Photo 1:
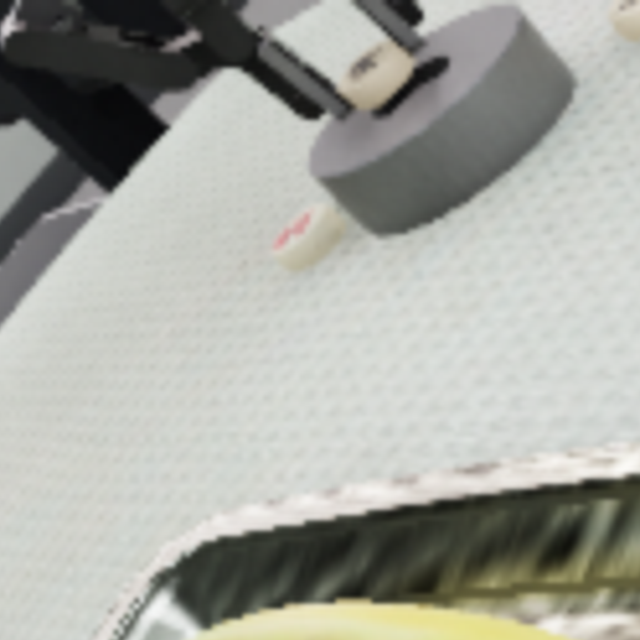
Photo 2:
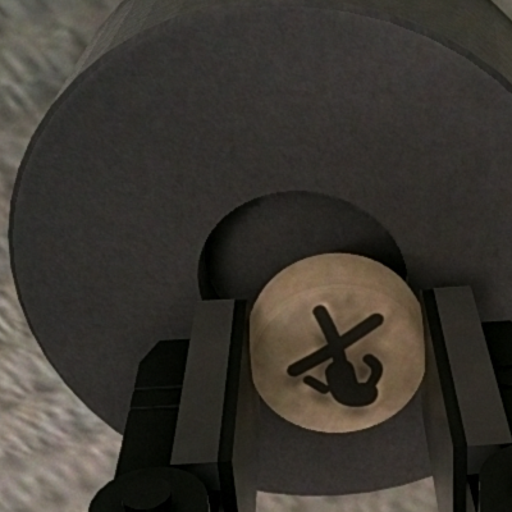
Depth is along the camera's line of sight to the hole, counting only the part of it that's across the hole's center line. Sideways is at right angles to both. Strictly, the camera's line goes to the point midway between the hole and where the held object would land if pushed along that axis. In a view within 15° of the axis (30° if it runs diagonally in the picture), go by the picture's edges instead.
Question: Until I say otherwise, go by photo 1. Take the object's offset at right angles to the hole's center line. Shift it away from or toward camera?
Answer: Toward
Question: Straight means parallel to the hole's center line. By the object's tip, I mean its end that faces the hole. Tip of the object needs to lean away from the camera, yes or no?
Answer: No
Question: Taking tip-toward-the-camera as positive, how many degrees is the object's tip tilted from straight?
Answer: -2 degrees
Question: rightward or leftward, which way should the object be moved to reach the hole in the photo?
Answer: rightward
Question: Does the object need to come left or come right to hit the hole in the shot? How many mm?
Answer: Right, 5 mm
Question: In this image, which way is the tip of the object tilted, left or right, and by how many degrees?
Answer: Right, 5 degrees
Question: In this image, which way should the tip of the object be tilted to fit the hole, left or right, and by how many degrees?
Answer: Left, 5 degrees
